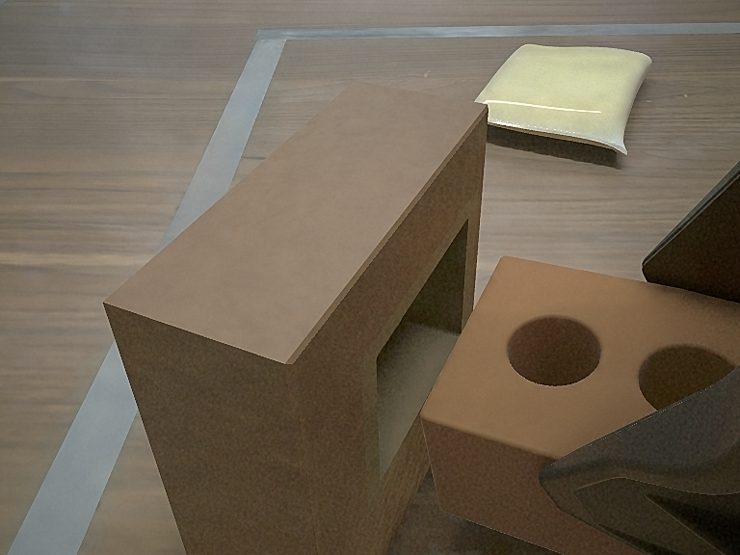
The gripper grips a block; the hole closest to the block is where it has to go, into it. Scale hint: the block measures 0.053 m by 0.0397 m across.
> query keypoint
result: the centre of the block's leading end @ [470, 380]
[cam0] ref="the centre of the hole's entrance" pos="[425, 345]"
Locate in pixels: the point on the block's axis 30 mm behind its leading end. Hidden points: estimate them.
[591, 413]

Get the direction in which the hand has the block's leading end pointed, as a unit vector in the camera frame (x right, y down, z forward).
[-0.88, -0.20, 0.44]

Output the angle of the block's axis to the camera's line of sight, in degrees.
73°

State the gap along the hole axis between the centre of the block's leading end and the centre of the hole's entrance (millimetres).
10.9 mm

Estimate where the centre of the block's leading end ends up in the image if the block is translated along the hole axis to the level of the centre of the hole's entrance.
[429, 367]

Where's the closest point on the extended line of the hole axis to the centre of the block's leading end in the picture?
[468, 358]

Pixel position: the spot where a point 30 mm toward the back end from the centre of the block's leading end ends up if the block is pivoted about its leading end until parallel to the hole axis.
[590, 418]

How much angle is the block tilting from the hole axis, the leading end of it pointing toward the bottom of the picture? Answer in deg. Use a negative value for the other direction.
2

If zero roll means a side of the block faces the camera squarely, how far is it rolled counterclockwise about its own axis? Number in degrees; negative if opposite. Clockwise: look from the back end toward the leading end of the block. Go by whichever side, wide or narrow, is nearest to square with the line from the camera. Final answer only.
-35

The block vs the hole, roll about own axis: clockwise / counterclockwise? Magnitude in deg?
Counterclockwise, 7°

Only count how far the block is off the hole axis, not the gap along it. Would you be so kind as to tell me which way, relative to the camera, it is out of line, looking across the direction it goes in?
Away from the camera

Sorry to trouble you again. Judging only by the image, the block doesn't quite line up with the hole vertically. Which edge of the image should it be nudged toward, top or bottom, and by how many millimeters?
Top, 5.0 mm

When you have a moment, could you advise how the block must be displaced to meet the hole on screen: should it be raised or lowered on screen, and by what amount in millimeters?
Raised, 5.0 mm

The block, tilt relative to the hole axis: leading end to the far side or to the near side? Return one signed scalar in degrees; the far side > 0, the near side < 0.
5

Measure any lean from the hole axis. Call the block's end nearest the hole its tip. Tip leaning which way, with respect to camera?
Away from the camera.
